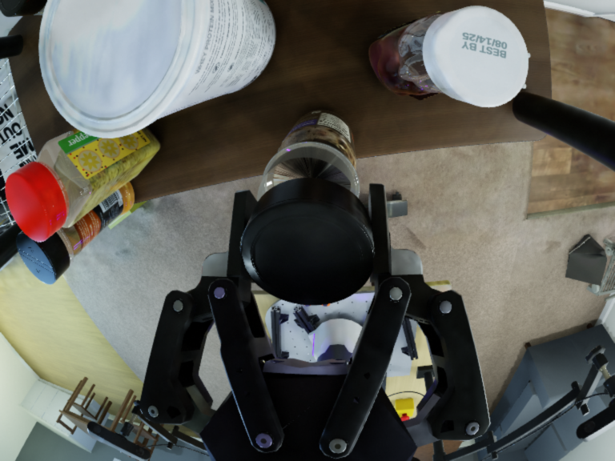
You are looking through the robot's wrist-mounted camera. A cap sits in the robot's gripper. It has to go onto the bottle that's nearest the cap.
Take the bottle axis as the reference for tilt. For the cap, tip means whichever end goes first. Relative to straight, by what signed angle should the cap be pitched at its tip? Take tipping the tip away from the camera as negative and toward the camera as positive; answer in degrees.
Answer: -3.9°
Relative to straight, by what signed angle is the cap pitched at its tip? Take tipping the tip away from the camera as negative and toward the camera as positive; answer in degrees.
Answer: +3.9°
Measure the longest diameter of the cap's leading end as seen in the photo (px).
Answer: 121
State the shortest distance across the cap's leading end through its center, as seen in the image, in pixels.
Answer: 98
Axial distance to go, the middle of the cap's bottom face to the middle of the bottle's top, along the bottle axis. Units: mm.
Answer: 34.3 mm
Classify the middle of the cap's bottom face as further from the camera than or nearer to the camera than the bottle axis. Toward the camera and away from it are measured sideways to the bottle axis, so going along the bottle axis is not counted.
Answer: further
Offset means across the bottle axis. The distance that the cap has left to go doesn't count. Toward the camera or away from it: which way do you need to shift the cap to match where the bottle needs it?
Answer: Toward
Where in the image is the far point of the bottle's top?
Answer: (301, 232)
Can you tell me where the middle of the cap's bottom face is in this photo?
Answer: (310, 232)
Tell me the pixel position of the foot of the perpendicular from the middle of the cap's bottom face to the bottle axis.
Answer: (301, 224)
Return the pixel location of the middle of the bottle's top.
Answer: (309, 190)
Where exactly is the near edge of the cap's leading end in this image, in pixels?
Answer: (322, 178)
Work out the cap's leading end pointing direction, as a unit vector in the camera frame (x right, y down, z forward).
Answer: [0.10, -0.58, 0.81]
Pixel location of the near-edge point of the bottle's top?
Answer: (319, 143)
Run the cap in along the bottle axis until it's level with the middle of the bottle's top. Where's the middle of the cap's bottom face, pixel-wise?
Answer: (316, 197)
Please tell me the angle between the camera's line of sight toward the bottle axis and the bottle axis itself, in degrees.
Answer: 24.8
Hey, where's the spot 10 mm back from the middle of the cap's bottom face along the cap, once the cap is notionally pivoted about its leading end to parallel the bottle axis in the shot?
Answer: (308, 245)
